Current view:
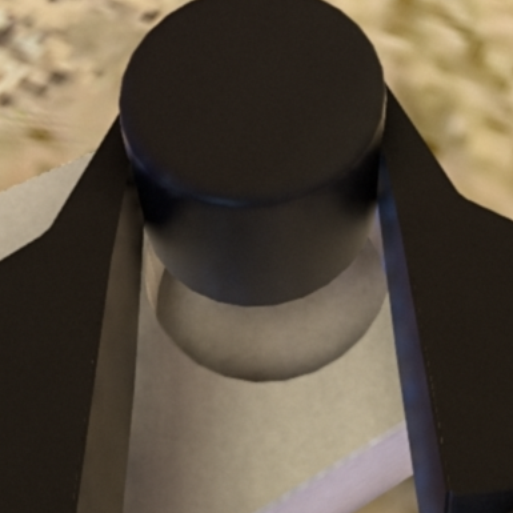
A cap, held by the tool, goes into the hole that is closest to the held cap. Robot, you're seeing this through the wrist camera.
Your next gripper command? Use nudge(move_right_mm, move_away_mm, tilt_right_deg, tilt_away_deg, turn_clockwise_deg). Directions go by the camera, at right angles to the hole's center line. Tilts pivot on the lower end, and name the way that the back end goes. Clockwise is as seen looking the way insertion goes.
nudge(0.5, 0.0, 0, -1, 0)
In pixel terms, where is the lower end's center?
[261, 190]
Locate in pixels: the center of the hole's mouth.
[269, 251]
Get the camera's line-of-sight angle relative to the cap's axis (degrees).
31°
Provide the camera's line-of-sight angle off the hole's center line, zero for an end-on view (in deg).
26°
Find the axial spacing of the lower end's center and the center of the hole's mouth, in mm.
17.0 mm
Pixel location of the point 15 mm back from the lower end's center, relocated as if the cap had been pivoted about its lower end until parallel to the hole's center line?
[255, 126]
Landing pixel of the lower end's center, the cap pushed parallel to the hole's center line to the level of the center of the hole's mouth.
[266, 251]
